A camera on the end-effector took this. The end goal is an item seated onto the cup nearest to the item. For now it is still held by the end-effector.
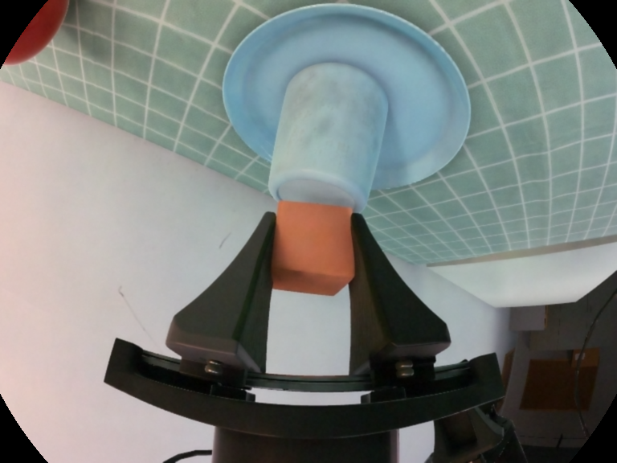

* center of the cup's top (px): (316, 199)
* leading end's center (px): (311, 222)
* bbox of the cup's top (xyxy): [268, 171, 365, 220]
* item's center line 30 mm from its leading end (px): (308, 277)
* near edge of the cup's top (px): (321, 174)
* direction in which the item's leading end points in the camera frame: [0.04, -0.88, 0.47]
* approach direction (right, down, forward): [0.20, -0.93, 0.31]
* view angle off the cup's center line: 64.0 degrees
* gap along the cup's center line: 15.2 mm
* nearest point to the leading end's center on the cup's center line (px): (310, 224)
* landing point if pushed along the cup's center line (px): (316, 196)
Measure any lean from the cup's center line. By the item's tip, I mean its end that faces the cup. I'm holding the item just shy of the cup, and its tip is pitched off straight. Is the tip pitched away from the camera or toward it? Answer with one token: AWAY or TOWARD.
AWAY
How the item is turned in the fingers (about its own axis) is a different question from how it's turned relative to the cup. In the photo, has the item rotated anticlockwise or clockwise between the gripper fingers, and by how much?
It has rotated 6.5° clockwise between the fingers.
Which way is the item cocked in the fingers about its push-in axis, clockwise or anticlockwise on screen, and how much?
clockwise, 6.5°
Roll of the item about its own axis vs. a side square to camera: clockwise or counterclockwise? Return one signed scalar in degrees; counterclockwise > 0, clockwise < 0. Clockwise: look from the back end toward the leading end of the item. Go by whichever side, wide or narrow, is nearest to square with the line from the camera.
-7.3
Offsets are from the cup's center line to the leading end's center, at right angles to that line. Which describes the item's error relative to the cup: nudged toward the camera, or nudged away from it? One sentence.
It's nudged toward the camera.
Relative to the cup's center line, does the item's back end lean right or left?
right
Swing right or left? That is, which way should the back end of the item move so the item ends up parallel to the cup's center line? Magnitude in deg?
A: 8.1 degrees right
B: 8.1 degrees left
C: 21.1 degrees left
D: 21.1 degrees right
B
